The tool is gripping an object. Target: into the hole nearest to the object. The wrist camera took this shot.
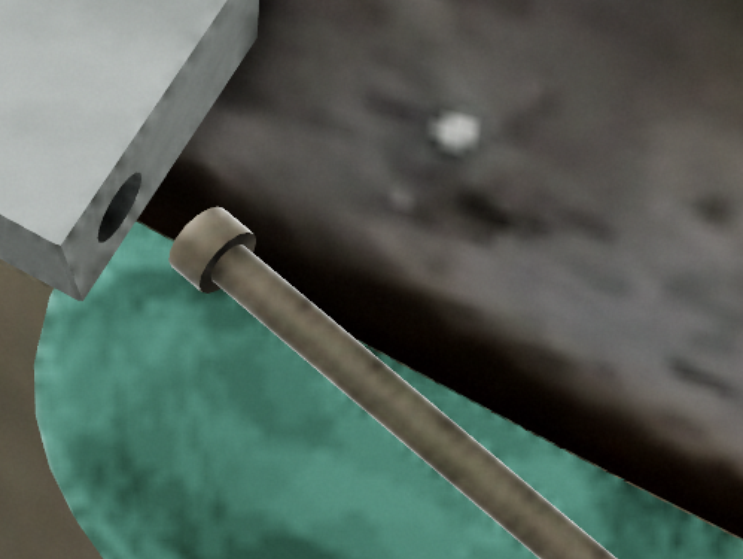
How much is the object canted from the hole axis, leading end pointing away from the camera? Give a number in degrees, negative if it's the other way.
14.2

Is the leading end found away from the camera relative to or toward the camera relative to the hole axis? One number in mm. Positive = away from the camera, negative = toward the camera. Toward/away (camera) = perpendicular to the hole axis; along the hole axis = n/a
-9.0

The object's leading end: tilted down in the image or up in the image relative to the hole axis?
Up
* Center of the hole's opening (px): (119, 207)
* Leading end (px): (197, 237)
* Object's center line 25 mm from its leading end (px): (381, 392)
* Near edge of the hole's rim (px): (110, 202)
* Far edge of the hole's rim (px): (128, 212)
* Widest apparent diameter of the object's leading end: 78 px
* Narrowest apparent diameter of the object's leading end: 33 px
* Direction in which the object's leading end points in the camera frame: [-0.77, -0.63, 0.12]
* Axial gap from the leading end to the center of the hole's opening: 10.3 mm
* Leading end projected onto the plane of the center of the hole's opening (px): (105, 186)
